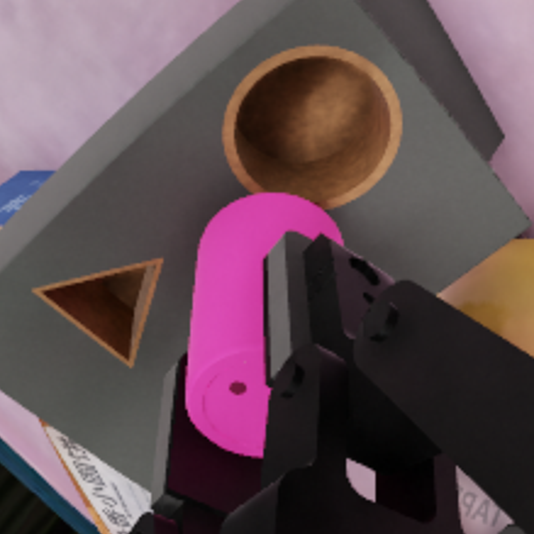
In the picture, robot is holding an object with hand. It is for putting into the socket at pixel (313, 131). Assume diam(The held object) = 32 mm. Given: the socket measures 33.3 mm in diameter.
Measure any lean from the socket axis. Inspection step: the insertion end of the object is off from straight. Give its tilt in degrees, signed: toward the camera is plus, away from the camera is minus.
1.7°

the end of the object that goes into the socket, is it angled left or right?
right

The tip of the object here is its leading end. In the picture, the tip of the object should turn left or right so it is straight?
left

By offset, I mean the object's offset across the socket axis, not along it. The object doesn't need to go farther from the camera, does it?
No, it doesn't.

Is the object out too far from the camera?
Yes

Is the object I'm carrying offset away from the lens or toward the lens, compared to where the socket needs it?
It's offset away from the lens.

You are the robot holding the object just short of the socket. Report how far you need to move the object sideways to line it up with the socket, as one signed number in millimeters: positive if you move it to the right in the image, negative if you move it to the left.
+14.6 mm

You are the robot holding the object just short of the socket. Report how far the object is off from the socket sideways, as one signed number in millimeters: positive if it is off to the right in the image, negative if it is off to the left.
-14.6 mm

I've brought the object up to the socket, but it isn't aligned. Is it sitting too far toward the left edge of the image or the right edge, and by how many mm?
The left edge, 14.6 mm
